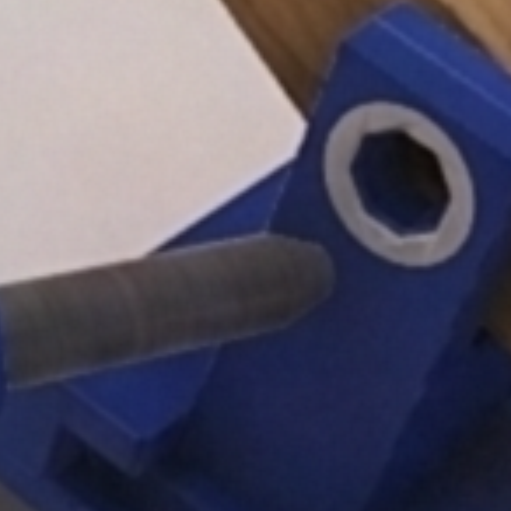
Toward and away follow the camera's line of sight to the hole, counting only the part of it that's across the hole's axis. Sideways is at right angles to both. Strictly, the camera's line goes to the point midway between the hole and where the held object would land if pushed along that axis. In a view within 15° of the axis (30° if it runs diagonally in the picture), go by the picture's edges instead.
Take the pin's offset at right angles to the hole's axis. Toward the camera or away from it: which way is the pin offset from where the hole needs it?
Away
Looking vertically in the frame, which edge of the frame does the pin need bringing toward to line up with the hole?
The top edge
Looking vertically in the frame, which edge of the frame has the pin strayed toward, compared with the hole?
The bottom edge
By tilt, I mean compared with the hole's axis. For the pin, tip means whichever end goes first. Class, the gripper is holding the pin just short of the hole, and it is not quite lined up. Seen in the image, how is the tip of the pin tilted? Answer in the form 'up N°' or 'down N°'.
down 19.5°
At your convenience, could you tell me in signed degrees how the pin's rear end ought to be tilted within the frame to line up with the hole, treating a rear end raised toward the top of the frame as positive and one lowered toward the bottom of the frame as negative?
-19.5°
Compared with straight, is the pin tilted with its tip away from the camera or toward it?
It's tilted with its tip toward the camera.
